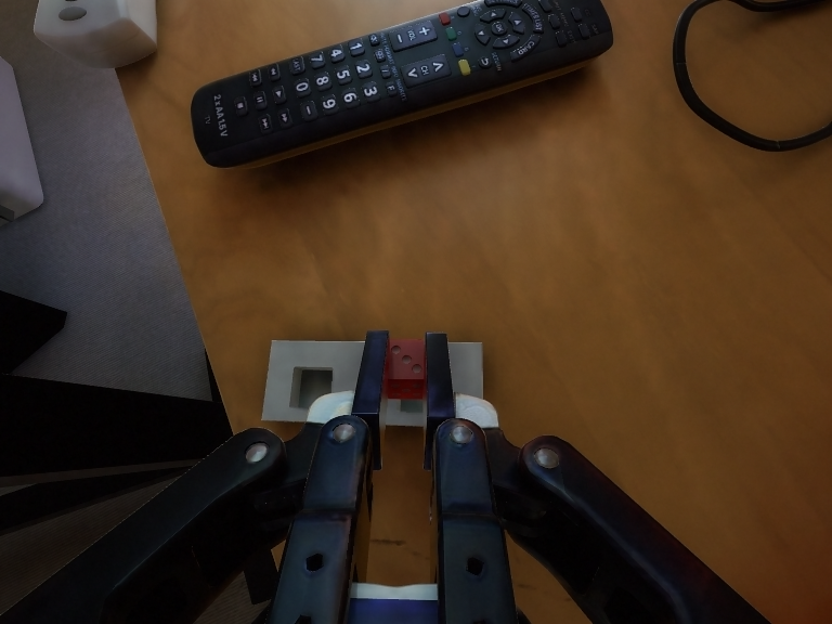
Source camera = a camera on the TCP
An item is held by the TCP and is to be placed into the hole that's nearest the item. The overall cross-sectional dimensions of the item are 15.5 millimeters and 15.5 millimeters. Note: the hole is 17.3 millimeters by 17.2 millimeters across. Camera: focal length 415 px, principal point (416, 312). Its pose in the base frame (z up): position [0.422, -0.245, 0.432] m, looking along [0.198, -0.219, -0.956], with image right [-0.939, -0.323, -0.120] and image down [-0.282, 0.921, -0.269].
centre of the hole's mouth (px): (418, 390)
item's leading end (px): (406, 379)
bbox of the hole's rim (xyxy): [396, 368, 440, 413]
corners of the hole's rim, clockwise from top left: (398, 368), (440, 369), (439, 413), (396, 411)
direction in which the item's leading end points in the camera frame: [-0.01, 0.57, 0.82]
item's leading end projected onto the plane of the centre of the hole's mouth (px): (413, 385)
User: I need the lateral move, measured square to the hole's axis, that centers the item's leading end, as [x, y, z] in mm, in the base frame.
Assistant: [-2.5, 1.4, 0.0]
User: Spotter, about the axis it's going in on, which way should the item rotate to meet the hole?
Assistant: Clockwise
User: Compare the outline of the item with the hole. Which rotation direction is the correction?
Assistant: Clockwise
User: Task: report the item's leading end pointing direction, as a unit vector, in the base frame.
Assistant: [0.01, 0.34, -0.94]
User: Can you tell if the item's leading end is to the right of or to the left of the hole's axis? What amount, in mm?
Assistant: left, 1.9 mm
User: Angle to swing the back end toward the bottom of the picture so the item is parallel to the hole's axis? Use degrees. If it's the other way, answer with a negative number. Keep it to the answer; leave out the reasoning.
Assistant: +19
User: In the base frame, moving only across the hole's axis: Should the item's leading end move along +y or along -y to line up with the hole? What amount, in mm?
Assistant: +y, 1.4 mm
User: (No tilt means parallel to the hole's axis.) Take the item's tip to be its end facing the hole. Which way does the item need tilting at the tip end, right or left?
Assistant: Right
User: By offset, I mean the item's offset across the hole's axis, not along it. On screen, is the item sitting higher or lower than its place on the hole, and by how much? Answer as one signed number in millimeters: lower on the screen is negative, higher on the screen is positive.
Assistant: +2.1 mm
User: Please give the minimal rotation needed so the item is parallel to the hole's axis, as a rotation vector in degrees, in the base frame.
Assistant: [-20, 1, 0]
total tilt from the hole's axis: 20°
